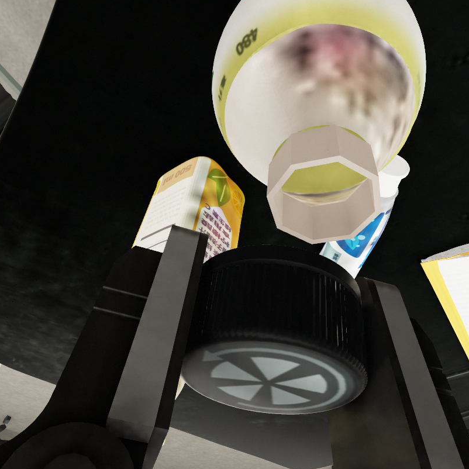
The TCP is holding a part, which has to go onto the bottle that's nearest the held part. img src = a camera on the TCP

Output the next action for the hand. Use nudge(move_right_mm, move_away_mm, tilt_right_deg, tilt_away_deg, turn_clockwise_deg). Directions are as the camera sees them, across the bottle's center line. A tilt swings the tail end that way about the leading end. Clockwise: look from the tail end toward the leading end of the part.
nudge(10.5, -3.0, 2, -4, 0)

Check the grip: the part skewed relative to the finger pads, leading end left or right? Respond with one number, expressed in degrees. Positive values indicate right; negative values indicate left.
0

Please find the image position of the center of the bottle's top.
(324, 204)

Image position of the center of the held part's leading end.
(274, 298)

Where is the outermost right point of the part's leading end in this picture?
(360, 301)

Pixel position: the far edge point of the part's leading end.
(278, 338)

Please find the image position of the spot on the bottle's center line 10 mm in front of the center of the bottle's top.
(327, 235)

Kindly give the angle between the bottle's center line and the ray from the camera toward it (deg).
40 degrees

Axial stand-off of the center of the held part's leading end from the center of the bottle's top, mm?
23.7 mm

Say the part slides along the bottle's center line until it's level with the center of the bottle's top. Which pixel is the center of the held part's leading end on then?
(278, 215)

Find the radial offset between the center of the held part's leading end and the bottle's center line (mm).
10.9 mm
